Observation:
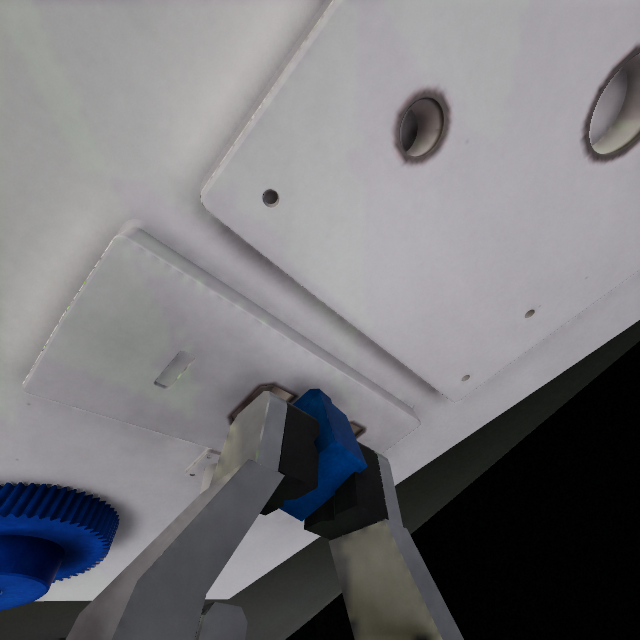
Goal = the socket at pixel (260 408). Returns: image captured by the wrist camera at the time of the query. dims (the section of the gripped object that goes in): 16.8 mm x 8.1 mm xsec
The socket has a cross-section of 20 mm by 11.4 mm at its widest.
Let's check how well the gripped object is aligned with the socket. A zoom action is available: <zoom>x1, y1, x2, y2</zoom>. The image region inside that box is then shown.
<zoom>170, 300, 400, 530</zoom>
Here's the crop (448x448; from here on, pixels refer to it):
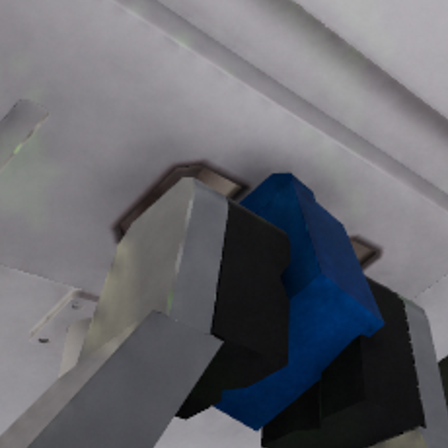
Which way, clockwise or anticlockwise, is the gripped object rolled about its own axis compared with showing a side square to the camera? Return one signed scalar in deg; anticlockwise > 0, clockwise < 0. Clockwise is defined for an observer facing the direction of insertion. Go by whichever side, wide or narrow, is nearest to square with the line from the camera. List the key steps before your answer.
Across its leading end, its midline runs from (222, 244) to (297, 178)
Square to the camera, that would run from (208, 224) to (309, 200)
So it's rolled about 34° anticlockwise
Answer: +34
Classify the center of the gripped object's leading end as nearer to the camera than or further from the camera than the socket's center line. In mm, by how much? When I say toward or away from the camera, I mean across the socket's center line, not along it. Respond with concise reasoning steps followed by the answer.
Leading end at (259, 212), socket at (176, 211)
Gap along the axis ≈ 3.6 mm
Pushed straight in, it lands at (256, 194)
Its miss has a component of 3.9 px nearer to the camera
Scale that way ≈ 4.11 px/mm
Offset = 3.9 / 4.11 = 0.9 mm
Answer: 0.9 mm nearer
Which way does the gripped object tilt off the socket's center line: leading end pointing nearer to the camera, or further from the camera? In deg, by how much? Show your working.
Leading end at (259, 212)
20 mm back along its center line: (280, 313)
If it were straight, that would be at (282, 335)
The difference has a component of 18.7 px nearer to the camera
At about 4.32 px/mm, that's 18.7 / 4.32 = 4.3 mm
Its tail end leans asin(4.3 / 20) = 12° that way, so its leading end points further from the camera
Answer: 12° further
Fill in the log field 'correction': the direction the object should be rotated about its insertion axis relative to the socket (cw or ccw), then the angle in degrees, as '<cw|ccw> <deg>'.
ccw 7
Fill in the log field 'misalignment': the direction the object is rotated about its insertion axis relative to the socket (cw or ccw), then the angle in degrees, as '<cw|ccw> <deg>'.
cw 7
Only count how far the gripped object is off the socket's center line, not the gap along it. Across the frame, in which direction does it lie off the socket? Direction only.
right
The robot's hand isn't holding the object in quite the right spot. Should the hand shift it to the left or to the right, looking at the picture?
It should shift it to the left.
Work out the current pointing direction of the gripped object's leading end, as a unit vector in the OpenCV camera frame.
[-0.19, -0.33, 0.93]
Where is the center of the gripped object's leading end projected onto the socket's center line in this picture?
(176, 229)
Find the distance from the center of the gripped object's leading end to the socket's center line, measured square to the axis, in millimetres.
13.4
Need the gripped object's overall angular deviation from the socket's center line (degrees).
13
